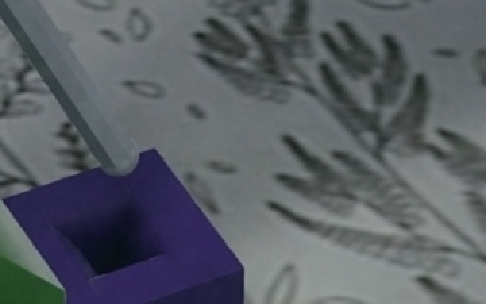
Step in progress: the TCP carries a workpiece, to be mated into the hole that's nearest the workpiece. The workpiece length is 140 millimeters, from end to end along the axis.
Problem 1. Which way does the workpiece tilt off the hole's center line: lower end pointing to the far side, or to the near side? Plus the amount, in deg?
Far side, 10°
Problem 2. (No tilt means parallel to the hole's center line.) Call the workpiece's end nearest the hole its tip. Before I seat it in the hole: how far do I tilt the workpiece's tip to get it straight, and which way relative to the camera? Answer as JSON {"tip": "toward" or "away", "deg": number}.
{"tip": "toward", "deg": 10}
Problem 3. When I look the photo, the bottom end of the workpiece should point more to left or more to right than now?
left
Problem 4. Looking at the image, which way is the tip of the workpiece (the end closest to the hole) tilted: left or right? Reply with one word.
right
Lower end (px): (125, 167)
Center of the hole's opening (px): (109, 236)
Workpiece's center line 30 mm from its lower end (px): (33, 29)
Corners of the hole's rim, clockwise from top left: (51, 223), (129, 197), (168, 249), (89, 276)
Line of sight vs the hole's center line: 47°
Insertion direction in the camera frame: [0.04, 0.71, 0.70]
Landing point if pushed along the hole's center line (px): (126, 238)
